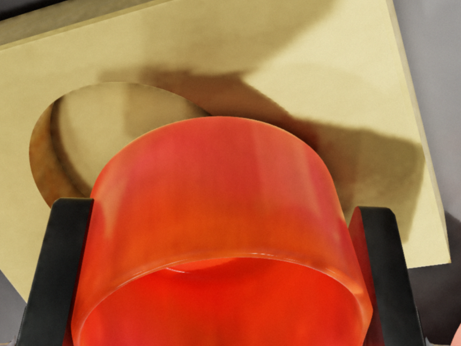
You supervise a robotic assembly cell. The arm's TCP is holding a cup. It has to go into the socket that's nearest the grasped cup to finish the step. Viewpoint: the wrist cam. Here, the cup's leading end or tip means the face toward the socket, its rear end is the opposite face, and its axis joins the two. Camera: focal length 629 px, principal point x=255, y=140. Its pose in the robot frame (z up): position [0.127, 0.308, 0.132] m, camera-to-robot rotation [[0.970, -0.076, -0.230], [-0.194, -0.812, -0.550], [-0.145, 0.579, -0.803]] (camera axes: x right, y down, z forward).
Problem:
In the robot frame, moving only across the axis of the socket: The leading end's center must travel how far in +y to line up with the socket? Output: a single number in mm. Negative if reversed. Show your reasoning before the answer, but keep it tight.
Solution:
Move right ≈ -16.2 mm, along [0.86, -0.52, 0.00]
Move away from the camera ≈ 8.4 mm, along [-0.52, -0.86, 0.00]
y: -16.2 × -0.52 + 8.4 × -0.86 = 1.2 mm
Final answer: 1.2
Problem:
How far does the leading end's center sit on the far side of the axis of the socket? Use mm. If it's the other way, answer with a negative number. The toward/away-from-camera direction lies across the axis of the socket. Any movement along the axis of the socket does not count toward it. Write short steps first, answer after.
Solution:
Leading end at x=213, y=201, socket at x=141, y=182
Gap along the axis ≈ 6.6 mm
Pushed straight in, it lands at x=219, y=181
Its miss has a component of 27.9 px toward the camera
Scale that way ≈ 3.32 px/mm
Offset = 27.9 / 3.32 = 8.4 mm
Final answer: -8.4
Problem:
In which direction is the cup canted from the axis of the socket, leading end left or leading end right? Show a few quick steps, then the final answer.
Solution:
Leading end at x=213, y=201
30 mm back along its center line: x=222, y=326
If it were straight, that would be at x=179, y=314
The difference has a component of 45.5 px right
At about 5.65 px/mm, that's 45.5 / 5.65 = 8.1 mm
Its rear end leans asin(8.1 / 30) = 16° that way, so its leading end points left
Final answer: Left
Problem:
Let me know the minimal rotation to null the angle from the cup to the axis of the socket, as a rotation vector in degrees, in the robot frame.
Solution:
[-9, -13, 0]
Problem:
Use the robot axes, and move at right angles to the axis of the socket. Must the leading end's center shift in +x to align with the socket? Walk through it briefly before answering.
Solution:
Move right ≈ -16.2 mm, along [0.86, -0.52, 0.00]
Move away from the camera ≈ 8.4 mm, along [-0.52, -0.86, 0.00]
x: -16.2 × 0.86 + 8.4 × -0.52 = -18.3 mm
Final answer: No
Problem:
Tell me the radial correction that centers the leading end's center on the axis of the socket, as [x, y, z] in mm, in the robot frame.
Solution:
[-18.2, 1.2, 0.0]
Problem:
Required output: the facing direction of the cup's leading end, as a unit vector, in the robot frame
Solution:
[-0.22, 0.15, -0.96]
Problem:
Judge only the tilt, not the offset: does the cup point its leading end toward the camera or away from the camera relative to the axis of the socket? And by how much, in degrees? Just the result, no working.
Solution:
Toward, 1°
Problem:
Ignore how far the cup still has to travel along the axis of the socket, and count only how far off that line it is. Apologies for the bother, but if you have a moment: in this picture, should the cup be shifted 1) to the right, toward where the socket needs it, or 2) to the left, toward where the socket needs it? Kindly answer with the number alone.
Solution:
2
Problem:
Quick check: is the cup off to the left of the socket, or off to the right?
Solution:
It's off to the right.
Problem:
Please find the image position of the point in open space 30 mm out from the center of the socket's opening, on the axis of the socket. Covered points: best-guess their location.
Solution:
x=95, y=283
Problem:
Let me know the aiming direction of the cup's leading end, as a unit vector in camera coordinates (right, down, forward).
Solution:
[-0.10, -0.66, 0.74]
